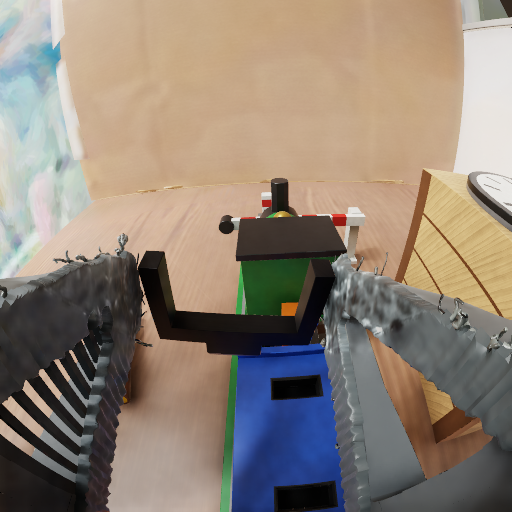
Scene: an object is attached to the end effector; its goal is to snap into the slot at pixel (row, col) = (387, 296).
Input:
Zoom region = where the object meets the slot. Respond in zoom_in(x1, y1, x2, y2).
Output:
zoom_in(120, 190, 370, 440)
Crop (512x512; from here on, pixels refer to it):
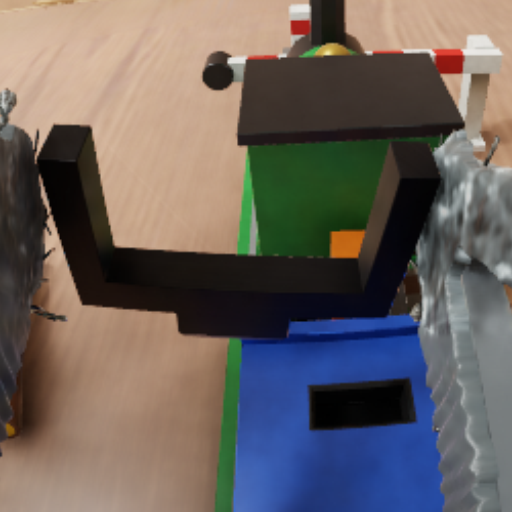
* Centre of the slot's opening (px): (361, 404)
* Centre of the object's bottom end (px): (233, 324)
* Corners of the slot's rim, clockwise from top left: (312, 388), (405, 381), (411, 418), (314, 426)
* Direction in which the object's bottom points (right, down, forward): [-0.08, 0.79, 0.61]
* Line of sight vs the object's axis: 31°
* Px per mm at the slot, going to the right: 4.4
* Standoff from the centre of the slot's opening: 29.1 mm
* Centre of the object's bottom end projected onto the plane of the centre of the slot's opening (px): (249, 392)
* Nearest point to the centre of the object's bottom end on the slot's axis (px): (371, 337)
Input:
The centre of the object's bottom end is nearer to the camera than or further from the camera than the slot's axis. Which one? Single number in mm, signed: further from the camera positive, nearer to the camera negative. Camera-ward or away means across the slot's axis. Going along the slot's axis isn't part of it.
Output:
4.8
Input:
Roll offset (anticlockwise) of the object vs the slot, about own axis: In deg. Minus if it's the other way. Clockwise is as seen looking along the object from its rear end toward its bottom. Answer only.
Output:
1
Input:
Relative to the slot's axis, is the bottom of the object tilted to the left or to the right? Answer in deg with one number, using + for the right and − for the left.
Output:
-8
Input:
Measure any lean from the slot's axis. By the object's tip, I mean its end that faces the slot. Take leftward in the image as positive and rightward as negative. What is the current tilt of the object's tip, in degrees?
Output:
8°
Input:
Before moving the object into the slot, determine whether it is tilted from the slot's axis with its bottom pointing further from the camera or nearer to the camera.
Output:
Further
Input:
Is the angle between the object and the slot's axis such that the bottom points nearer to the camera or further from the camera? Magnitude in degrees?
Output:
3° further
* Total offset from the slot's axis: 25.9 mm
